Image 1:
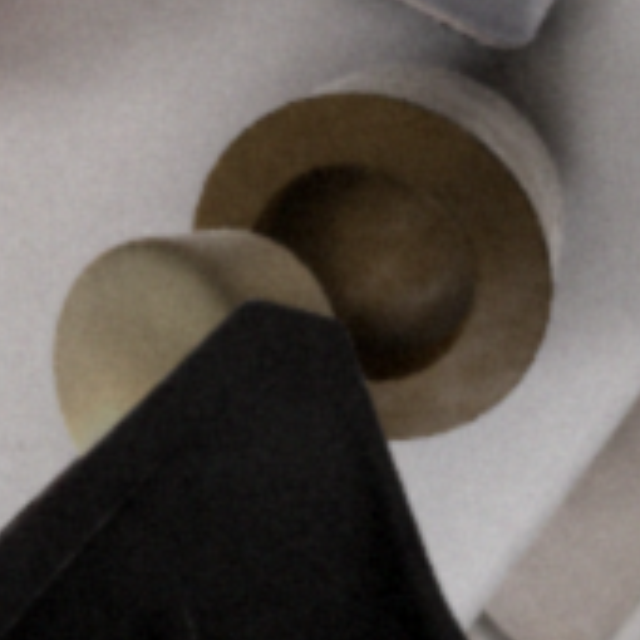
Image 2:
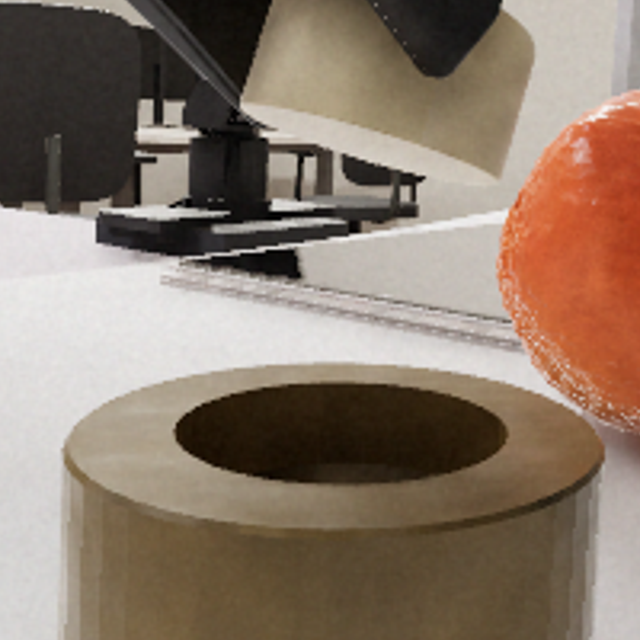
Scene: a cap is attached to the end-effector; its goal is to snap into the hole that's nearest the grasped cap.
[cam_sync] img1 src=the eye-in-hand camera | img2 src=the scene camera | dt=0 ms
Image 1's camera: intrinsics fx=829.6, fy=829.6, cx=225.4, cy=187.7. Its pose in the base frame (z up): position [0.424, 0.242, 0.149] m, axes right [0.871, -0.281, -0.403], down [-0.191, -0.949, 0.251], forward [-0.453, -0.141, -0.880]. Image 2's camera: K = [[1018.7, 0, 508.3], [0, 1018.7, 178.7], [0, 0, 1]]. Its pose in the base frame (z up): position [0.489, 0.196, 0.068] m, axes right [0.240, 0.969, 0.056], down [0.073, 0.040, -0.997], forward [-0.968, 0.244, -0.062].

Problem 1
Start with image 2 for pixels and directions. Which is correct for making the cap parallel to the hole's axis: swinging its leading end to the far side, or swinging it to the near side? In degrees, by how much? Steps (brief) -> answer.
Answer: If it were straight, the cap would be seen about 88° from end-on
It's seen about 97° from end-on
Its tail end leans 97 - 88 = 9° to the far side, so its leading end points to the near side
Final answer: 9 deg to the far side
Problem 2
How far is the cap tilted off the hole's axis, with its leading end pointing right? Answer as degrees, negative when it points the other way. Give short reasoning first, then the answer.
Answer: Leading end at (371, 148)
10 mm back along its center line: (396, 64)
If it were straight, that would be at (375, 58)
The difference has a component of 21.2 px right
At about 8.98 px/mm, that's 21.2 / 8.98 = 2.4 mm
Its tail end leans asin(2.4 / 10) = 14° that way, so its leading end points left
Final answer: -14
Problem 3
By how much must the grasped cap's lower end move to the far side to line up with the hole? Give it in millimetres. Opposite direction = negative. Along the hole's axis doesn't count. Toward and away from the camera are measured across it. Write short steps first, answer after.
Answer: Image 2: leading end at (371, 148), hole at (345, 425)
Image 1: leading end at (234, 350), hole at (354, 275)
Let g be the gap along the axis, d the offset away from image 2's camera, and s the offset to the right in image 2
s ≈ 1.4 mm
In image 2 it looks 30.2 mm out along the axis: 0.95 g + 0.3 d = 30.2
In image 1 it looks -6.0 mm across the axis (right is positive): -0.72 d - 0.69 s = -6.0
Solving: g = 29.6 mm, d = 7.0 mm
Final answer: -7.0
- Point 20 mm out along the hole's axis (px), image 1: (313, 329)
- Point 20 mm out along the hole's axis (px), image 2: (354, 239)
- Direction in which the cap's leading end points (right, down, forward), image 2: [-0.27, 0.96, -0.12]
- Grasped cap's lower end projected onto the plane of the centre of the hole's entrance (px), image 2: (358, 406)
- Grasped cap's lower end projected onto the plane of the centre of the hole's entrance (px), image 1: (309, 269)
